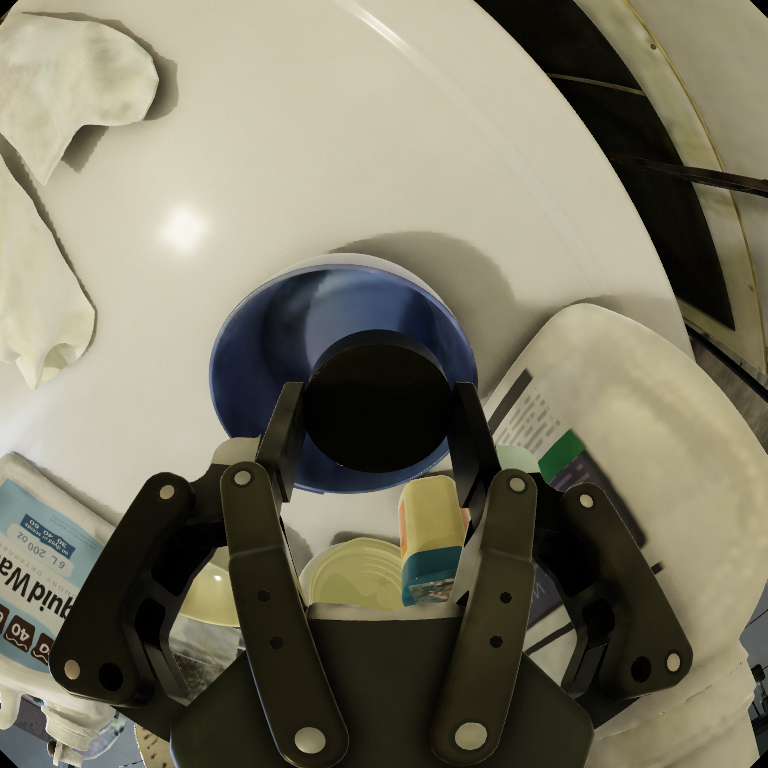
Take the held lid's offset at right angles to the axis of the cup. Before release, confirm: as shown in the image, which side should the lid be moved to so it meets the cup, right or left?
Left
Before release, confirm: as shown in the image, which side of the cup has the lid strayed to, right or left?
Right
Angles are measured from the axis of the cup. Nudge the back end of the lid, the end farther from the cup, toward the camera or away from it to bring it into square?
Away from it
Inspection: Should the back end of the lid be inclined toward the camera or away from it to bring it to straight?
The back end should be inclined 3° away from the camera.
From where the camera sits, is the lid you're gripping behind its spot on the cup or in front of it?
In front
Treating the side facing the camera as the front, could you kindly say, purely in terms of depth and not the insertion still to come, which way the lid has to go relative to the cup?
Toward the back
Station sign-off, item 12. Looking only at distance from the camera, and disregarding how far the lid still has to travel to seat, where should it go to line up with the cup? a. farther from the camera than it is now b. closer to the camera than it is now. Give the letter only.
a
